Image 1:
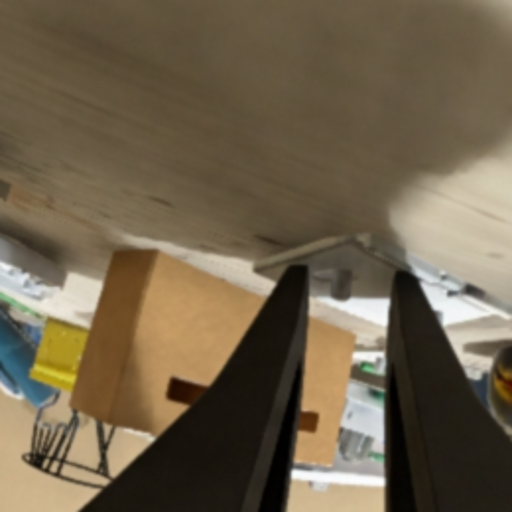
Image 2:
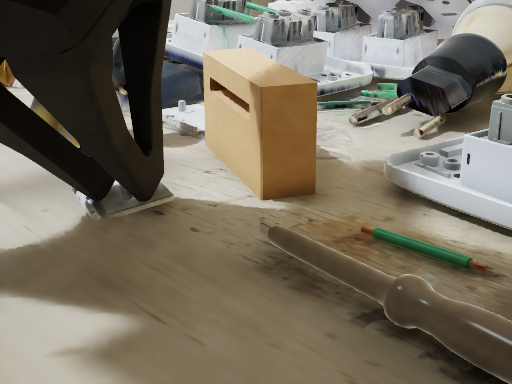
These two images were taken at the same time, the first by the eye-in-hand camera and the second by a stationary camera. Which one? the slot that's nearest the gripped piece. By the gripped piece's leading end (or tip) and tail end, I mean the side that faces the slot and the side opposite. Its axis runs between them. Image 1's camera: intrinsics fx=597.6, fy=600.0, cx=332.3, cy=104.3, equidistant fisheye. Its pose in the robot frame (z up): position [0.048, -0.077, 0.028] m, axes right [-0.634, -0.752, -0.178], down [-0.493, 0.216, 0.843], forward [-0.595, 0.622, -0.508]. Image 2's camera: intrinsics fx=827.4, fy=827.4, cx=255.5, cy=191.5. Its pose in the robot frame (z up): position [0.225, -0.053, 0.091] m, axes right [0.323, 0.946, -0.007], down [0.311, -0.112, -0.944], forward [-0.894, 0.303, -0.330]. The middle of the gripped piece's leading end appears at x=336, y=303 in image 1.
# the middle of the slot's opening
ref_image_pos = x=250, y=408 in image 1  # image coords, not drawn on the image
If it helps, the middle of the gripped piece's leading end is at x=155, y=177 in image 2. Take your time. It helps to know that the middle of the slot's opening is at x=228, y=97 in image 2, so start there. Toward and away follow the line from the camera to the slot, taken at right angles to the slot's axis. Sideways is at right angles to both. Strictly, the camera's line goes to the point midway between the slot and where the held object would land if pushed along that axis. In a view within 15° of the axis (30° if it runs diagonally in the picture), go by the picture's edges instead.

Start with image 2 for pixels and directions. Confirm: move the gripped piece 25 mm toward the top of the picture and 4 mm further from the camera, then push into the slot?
No. Swing the gripped piece's tail end 9 degrees toward the top of the picture, pivoting on its leading end. Then make that move, and guide it straight in.

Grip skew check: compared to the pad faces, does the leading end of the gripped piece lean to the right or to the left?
Right
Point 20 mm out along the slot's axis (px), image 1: x=314, y=421
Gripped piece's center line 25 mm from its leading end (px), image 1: x=445, y=277
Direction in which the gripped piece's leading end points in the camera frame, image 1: [-0.73, 0.37, 0.58]
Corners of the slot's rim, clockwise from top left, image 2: x=209, y=76, x=249, y=104, x=249, y=121, x=210, y=91
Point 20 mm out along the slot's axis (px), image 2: x=172, y=101
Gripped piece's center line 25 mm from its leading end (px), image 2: x=83, y=197
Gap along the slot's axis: 29 mm
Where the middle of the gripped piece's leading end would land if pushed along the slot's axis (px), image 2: x=238, y=168
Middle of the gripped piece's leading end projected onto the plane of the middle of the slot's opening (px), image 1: x=238, y=302

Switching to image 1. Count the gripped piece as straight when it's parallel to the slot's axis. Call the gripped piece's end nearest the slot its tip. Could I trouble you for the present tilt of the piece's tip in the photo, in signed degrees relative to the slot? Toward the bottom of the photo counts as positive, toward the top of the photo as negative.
+9°

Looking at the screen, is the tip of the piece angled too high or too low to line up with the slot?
Too low
